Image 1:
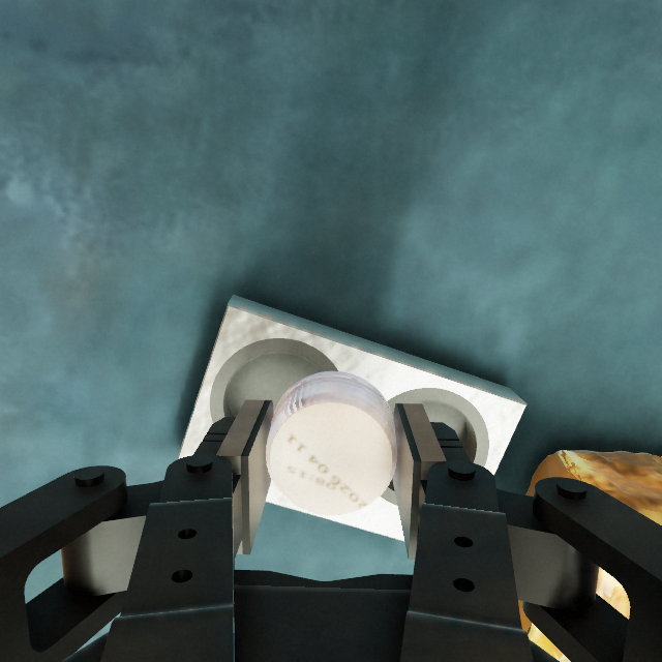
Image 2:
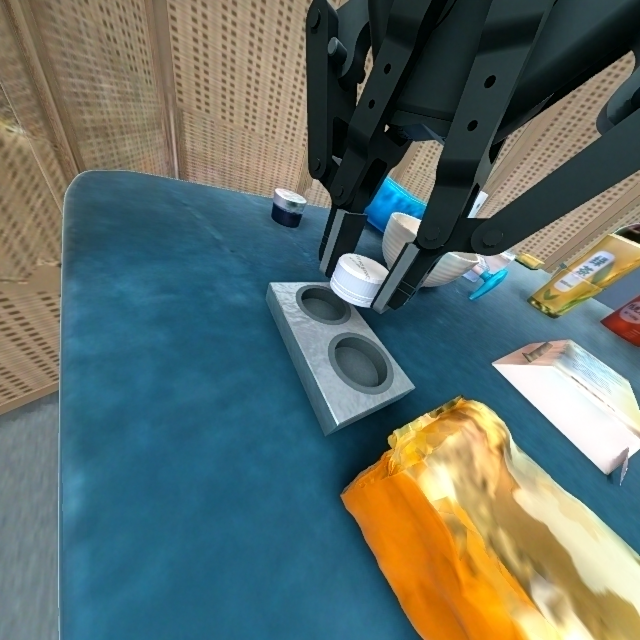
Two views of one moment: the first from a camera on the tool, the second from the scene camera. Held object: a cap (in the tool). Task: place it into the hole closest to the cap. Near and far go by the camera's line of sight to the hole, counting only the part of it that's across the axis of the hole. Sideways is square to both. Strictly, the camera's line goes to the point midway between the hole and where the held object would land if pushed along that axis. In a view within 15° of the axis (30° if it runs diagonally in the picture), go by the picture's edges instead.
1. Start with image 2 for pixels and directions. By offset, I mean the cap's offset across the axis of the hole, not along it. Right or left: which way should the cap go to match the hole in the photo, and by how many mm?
Left, 14.3 mm
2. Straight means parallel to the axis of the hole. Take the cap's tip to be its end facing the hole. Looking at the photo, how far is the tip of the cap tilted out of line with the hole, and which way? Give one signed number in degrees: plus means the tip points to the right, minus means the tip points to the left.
4°
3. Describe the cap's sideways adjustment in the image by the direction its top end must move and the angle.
Right, 4°
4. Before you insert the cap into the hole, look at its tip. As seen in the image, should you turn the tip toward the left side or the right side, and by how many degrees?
The left side, 4 degrees
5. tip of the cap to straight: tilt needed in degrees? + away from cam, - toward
+3°
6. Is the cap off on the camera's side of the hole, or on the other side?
the camera's side
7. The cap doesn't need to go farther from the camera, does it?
Yes, it does.
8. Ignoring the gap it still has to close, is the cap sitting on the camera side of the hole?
Yes
